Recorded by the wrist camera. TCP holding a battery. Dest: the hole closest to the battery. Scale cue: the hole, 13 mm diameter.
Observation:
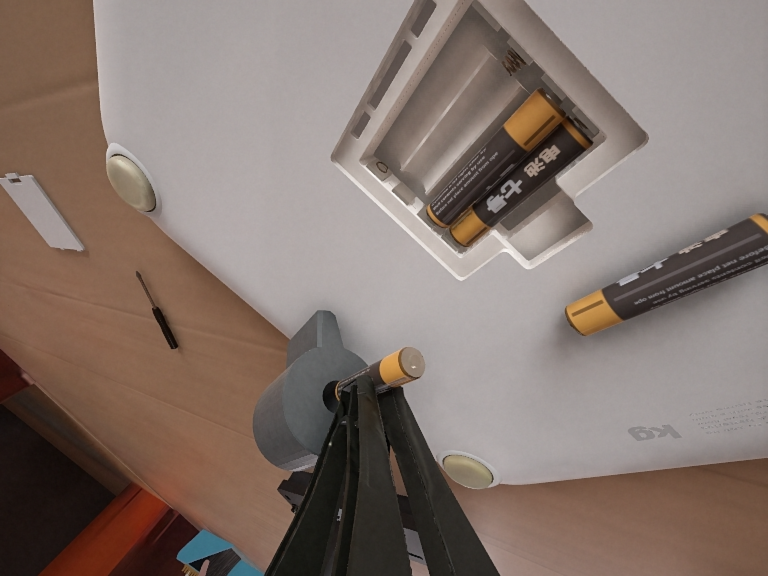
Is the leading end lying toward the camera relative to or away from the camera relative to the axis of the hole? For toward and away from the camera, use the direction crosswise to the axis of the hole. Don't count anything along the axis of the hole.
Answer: away
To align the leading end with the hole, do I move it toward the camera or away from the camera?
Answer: toward
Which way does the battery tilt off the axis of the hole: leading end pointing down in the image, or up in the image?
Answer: up
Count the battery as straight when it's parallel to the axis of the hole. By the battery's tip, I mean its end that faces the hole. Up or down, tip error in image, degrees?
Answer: Up 3°
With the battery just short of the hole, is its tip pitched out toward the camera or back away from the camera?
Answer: Back away from the camera
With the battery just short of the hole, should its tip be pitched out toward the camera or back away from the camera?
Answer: Out toward the camera
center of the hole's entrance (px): (337, 396)
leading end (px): (345, 392)
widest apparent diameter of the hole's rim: 34 px
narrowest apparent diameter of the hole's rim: 29 px
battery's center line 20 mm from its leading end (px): (372, 380)
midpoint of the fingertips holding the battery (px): (371, 385)
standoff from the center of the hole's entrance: 1 mm
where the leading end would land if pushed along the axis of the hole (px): (344, 393)
